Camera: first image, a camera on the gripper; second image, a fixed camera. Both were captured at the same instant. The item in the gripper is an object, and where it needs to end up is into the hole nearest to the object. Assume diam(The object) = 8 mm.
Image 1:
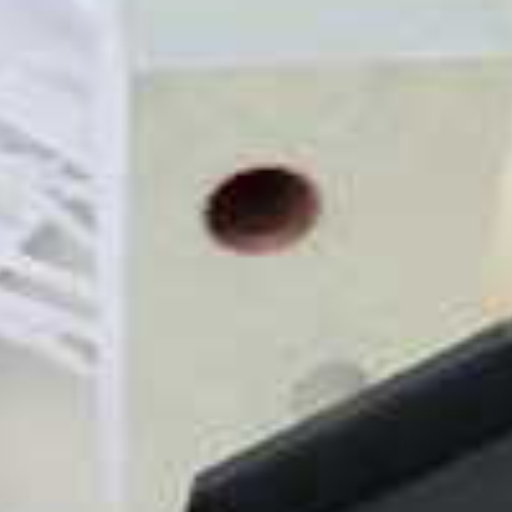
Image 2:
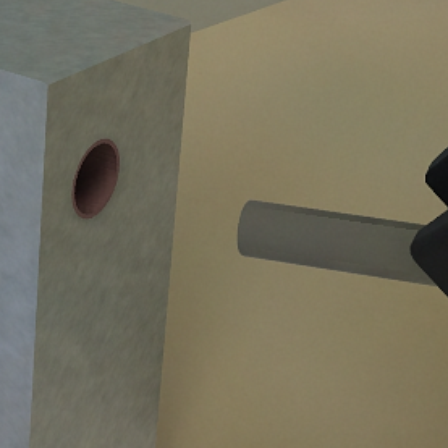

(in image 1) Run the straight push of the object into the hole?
Not yet. Swing the object's tail end 13.0° left, pivoting on its leading end. Move the object 3 mm left and 2 mm towards the camera. Then slide it straight in.
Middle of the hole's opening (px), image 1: (261, 210)
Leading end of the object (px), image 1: (326, 392)
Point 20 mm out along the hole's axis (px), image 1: (290, 356)
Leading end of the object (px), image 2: (244, 227)
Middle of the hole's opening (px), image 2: (96, 178)
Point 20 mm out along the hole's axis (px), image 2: (213, 217)
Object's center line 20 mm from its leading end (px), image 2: (386, 248)
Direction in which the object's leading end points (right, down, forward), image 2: [-0.91, -0.12, 0.39]
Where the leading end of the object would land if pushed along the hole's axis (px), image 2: (106, 181)
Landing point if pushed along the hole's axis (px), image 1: (290, 219)

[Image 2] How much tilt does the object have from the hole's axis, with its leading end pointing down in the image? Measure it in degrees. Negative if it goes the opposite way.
+9.5

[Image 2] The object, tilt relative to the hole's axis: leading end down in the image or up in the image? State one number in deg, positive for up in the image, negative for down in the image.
-9.5

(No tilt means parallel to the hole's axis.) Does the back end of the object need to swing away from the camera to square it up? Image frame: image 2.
No

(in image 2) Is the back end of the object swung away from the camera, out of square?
Yes
